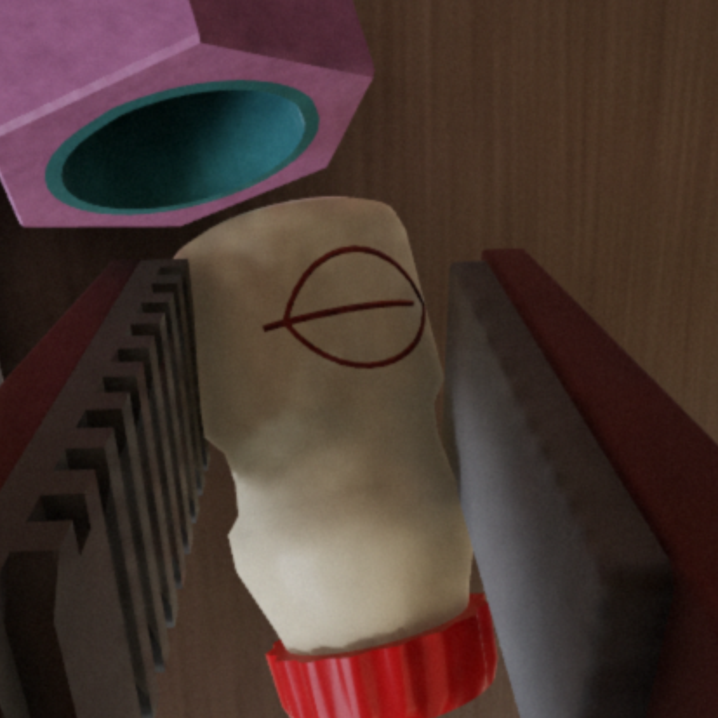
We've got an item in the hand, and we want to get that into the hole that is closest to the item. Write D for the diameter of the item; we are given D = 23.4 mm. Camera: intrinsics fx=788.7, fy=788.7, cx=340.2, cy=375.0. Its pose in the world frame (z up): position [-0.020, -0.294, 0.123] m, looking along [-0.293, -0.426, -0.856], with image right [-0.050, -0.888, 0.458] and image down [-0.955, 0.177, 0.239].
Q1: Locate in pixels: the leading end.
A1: (282, 234)

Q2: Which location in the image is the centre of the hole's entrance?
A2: (187, 156)

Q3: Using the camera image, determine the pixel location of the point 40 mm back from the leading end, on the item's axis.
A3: (382, 646)

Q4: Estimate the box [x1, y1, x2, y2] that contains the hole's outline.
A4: [62, 90, 304, 209]

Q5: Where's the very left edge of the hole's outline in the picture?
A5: (65, 190)

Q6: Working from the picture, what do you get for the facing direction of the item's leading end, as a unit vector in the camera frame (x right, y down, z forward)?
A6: [-0.24, -0.97, 0.11]

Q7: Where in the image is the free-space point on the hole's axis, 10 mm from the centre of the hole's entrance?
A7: (215, 251)

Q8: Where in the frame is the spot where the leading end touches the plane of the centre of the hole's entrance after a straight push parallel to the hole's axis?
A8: (252, 135)

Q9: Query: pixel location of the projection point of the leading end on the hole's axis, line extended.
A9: (216, 255)

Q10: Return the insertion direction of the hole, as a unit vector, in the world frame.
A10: [0.89, 0.05, -0.44]

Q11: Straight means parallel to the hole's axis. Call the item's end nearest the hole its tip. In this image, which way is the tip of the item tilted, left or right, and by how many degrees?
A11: Right, 3.2 degrees

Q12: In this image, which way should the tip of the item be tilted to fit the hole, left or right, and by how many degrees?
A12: Left, 3.2 degrees

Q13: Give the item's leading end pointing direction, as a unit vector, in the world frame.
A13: [0.90, -0.01, -0.43]

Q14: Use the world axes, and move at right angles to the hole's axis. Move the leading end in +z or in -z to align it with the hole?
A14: -z

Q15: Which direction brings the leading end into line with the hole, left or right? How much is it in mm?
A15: Left, 6.7 mm

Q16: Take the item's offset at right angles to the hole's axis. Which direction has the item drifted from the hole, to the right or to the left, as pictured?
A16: It has drifted to the right.
